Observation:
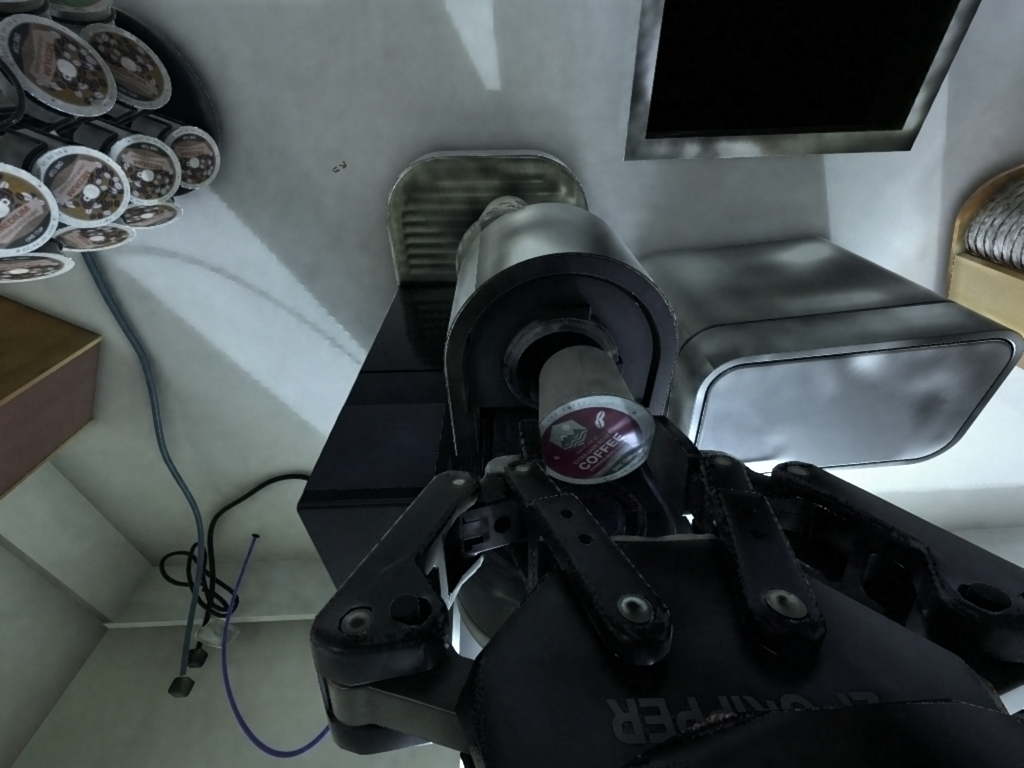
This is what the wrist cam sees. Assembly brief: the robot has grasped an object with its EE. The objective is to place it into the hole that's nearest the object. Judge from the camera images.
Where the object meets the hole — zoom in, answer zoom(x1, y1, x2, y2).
zoom(520, 290, 710, 480)
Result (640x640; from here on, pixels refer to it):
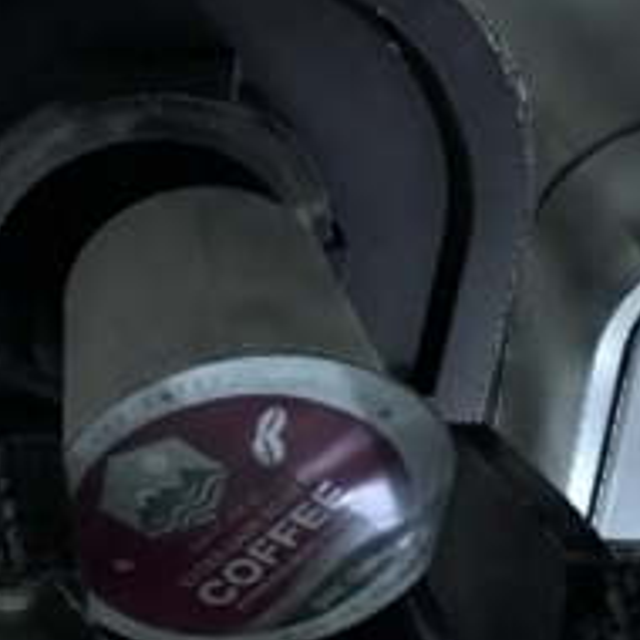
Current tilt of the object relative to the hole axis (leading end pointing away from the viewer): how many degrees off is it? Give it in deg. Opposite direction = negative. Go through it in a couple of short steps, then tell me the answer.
If it were straight, the object would be seen about 37° from end-on
It's seen about 38° from end-on
Its rear end leans 38 - 37 = 1° away from the viewer, so its leading end points toward the viewer
So: -1
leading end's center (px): (194, 294)
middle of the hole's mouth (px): (141, 276)
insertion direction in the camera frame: [-0.03, -0.59, 0.81]
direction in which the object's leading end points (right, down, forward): [-0.02, -0.61, 0.79]
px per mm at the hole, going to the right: 6.8
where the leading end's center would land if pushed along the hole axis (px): (185, 264)
